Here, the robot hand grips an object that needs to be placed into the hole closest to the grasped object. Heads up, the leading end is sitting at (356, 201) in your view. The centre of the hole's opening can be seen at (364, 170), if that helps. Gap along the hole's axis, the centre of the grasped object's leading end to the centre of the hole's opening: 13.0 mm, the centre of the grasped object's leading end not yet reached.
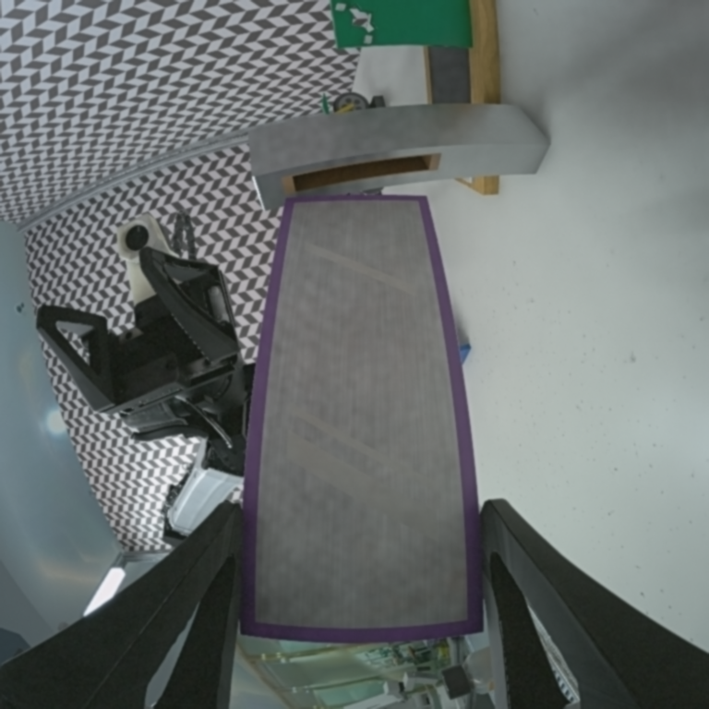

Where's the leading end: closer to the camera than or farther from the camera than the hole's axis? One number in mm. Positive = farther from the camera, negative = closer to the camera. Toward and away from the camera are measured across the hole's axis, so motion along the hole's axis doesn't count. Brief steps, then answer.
Leading end at (356, 201), hole at (364, 170)
Gap along the axis ≈ 13.0 mm
Pushed straight in, it lands at (350, 184)
Its miss has a component of 8.5 px farther from the camera
Scale that way ≈ 1.35 px/mm
Offset = 8.5 / 1.35 = 6.3 mm
=> +6.3
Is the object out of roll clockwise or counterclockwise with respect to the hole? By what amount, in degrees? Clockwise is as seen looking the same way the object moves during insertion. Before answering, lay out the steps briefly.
Across its leading end, its midline runs from (286, 204) to (425, 202)
Matched to the hole, that would run from (287, 205) to (425, 201)
So it's rolled about 1° clockwise
=> 1° clockwise
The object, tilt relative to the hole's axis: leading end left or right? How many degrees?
10° right
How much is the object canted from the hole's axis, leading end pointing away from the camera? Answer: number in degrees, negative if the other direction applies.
+13
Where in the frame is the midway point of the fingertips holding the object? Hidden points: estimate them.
(362, 520)
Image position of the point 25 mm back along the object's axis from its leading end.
(356, 234)
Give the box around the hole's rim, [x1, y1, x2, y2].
[292, 154, 432, 191]
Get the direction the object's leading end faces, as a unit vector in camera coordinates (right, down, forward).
[-0.01, -0.88, 0.48]
